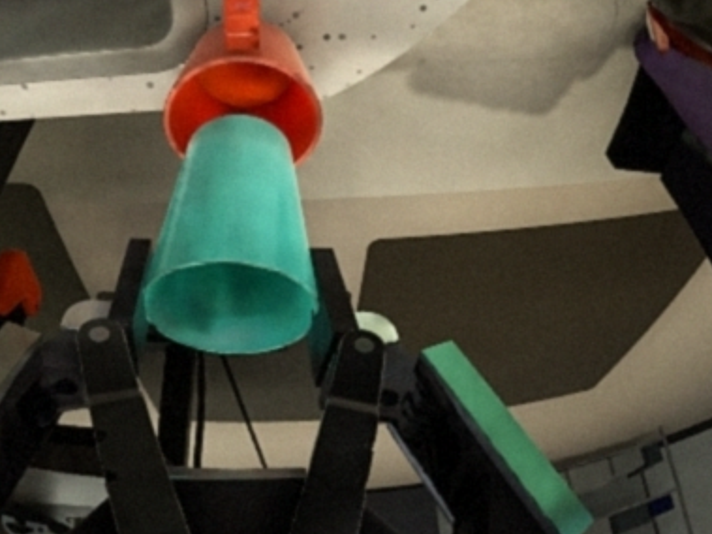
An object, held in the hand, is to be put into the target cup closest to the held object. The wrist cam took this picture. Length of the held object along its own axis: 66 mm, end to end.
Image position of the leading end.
[239, 154]
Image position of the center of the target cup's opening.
[242, 125]
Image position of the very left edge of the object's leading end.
[187, 151]
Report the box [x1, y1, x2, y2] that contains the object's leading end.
[187, 112, 291, 190]
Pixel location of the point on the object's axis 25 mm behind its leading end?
[236, 205]
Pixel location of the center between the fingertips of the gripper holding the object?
[229, 267]
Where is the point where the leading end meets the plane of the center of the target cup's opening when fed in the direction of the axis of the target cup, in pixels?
[240, 135]
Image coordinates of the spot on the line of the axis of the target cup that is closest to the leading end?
[241, 143]
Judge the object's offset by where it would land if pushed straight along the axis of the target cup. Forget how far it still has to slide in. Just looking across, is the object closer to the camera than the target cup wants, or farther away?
farther away
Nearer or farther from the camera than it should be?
farther
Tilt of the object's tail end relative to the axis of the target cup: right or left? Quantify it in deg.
0°
